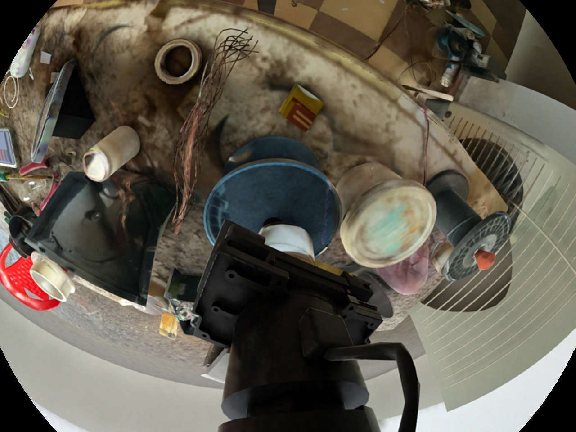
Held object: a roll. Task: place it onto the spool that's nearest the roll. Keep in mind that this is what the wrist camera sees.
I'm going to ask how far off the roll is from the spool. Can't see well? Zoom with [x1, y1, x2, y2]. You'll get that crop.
[120, 90, 400, 370]
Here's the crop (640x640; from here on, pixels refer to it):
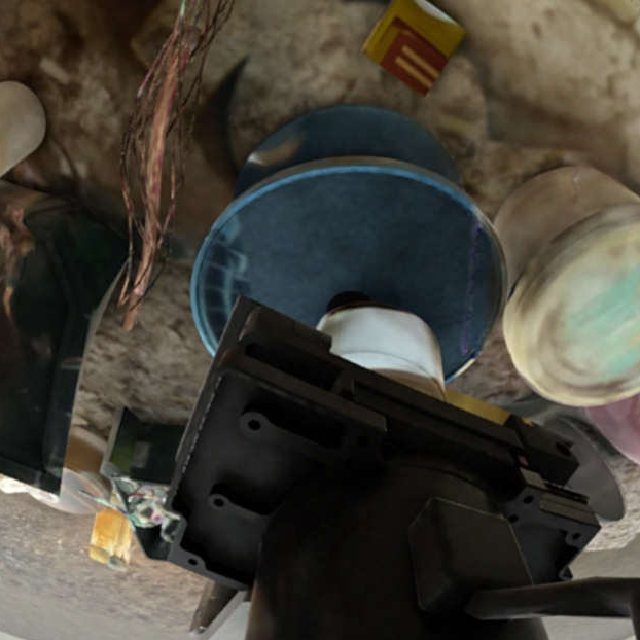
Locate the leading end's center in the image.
x=375, y=351
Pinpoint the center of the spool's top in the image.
x=352, y=310
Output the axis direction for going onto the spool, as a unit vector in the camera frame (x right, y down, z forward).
[-0.10, -0.62, 0.78]
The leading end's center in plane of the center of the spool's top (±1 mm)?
No
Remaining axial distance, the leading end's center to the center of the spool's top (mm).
11.8 mm
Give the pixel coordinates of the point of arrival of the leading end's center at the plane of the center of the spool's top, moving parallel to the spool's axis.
x=373, y=331
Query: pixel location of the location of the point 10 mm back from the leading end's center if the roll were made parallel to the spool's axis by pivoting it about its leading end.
x=377, y=369
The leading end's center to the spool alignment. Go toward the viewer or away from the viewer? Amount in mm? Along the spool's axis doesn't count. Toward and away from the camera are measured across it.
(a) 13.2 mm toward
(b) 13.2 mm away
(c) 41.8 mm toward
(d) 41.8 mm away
a
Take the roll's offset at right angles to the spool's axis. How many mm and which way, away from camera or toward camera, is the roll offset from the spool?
13.2 mm away from the camera.
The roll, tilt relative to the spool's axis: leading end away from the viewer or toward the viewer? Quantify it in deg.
3° away
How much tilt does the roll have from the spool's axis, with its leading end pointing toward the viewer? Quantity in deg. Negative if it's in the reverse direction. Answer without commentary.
-3
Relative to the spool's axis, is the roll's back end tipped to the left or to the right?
Left
